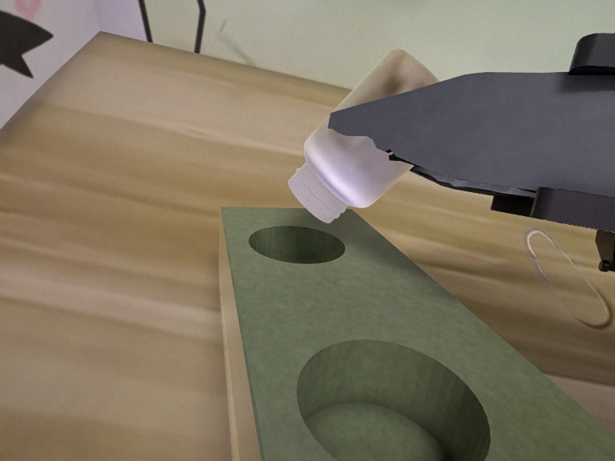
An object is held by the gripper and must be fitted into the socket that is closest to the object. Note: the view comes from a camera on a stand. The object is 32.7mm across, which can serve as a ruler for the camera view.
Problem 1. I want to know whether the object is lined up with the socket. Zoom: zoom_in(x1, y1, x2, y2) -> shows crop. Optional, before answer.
zoom_in(180, 0, 470, 290)
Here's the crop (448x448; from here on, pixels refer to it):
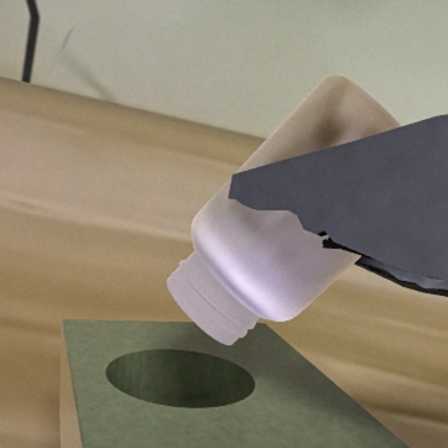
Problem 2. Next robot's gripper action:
Tilt the object's tail end 38 deg left and 3 deg farther from the camera, pivoting on its leading end. Shift the object 3.1 mm left. Then slide it straight in.
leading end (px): [200, 311]
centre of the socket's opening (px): [180, 375]
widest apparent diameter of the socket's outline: 150 px
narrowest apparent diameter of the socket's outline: 57 px
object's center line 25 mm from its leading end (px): [276, 235]
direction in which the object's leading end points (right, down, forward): [-0.69, 0.66, 0.30]
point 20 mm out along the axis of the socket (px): [188, 297]
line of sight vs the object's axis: 76 deg
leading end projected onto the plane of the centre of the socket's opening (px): [193, 376]
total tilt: 38 deg
